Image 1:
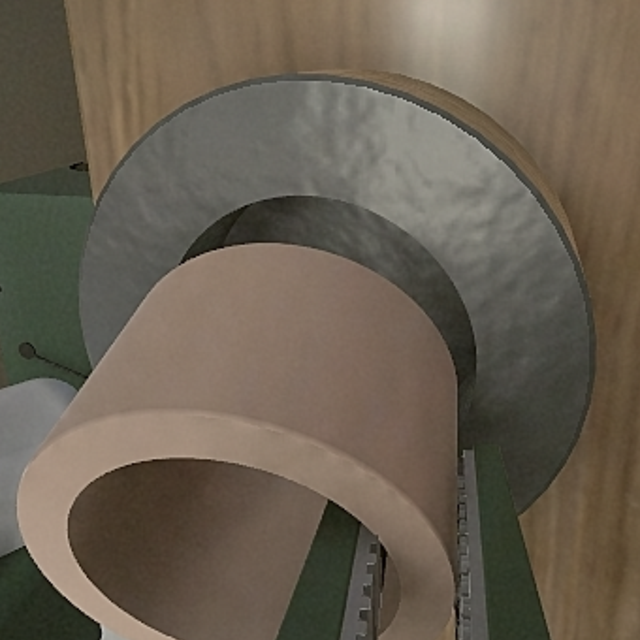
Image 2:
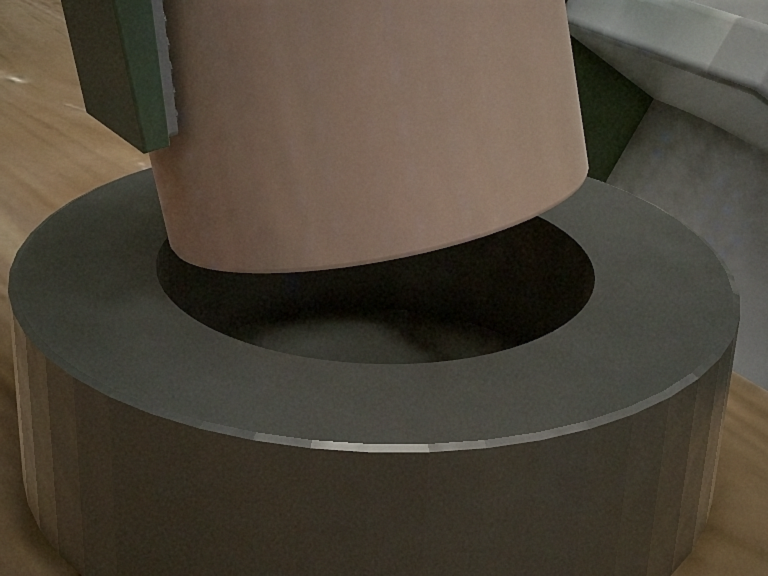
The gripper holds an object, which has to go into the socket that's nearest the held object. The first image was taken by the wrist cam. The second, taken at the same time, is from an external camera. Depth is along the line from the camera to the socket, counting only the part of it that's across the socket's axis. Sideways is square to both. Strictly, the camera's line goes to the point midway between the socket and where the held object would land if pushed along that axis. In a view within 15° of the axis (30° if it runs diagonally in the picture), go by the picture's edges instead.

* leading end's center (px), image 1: (291,384)
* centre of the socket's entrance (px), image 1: (312,355)
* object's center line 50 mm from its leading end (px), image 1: (231,574)
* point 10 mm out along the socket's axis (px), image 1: (299,374)
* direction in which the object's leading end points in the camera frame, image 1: [0.14, -0.57, 0.81]
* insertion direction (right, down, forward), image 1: [0.25, -0.36, 0.90]
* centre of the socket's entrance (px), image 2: (376,260)
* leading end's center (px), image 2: (378,202)
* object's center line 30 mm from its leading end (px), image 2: (348,44)
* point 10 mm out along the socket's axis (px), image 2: (377,211)
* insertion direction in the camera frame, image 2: [-0.03, 0.90, 0.43]
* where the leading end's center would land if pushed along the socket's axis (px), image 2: (376,252)
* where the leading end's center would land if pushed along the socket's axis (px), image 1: (304,365)
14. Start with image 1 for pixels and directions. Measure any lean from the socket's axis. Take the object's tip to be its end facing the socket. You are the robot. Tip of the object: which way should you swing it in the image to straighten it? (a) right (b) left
a
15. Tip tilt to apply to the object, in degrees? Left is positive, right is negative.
-12.0°
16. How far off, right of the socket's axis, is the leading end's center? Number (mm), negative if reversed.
-0.2
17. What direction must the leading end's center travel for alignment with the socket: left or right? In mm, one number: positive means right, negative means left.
0.2
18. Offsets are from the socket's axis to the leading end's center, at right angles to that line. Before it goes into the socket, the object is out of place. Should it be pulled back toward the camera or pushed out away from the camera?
Pulled back
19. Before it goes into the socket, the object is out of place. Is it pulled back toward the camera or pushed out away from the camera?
Pushed out
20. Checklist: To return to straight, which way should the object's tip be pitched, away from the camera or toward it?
The tip should be pitched 8.1° away from the camera.
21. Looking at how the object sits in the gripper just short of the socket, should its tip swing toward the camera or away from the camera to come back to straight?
Its tip should swing 8.1° away from the camera.
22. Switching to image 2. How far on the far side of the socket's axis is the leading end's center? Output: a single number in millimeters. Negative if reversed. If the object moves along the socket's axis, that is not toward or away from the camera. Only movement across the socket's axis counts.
3.7
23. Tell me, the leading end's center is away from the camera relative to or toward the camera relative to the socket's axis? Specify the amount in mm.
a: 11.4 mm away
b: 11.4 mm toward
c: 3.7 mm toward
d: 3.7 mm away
d
